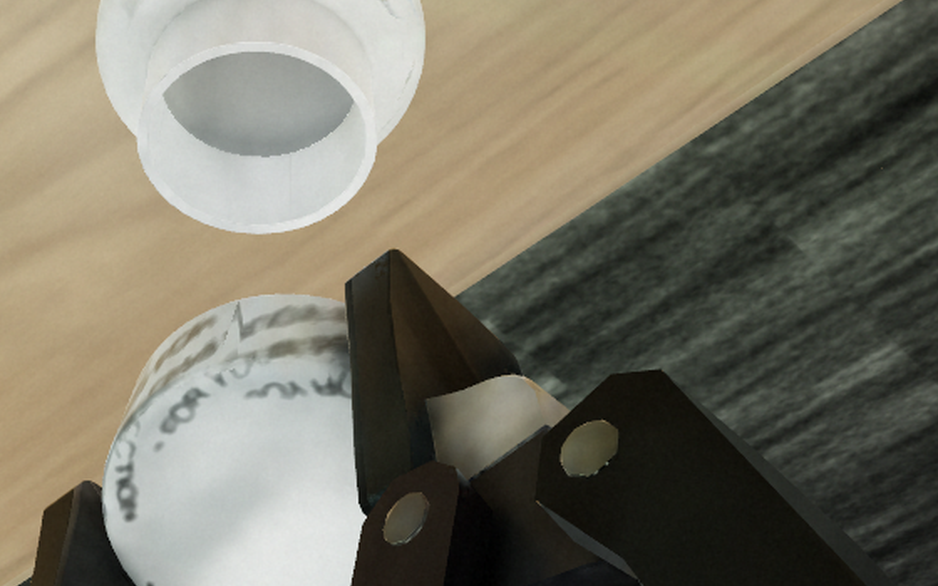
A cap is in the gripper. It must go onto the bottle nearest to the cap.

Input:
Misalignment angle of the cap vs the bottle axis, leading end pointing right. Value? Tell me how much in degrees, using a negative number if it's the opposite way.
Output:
6
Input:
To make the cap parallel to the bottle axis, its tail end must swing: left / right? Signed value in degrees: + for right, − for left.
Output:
6
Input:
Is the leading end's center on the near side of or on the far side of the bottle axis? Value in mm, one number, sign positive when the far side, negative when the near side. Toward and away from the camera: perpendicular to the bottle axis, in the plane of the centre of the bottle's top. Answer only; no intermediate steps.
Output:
15
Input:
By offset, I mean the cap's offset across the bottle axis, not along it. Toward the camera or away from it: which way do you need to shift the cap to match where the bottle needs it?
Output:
Toward
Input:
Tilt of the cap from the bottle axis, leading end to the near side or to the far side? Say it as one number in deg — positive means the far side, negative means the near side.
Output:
12
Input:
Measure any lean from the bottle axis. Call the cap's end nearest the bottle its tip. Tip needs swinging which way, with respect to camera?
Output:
Toward the camera.
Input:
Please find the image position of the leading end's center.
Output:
(296, 431)
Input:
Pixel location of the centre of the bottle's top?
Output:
(257, 142)
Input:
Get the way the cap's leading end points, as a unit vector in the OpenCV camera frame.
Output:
[0.11, -0.40, 0.91]
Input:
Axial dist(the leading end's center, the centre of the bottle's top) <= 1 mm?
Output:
no
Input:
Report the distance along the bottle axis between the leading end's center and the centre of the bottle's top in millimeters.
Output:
36 mm
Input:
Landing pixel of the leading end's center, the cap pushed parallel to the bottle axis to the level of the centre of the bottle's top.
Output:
(296, 232)
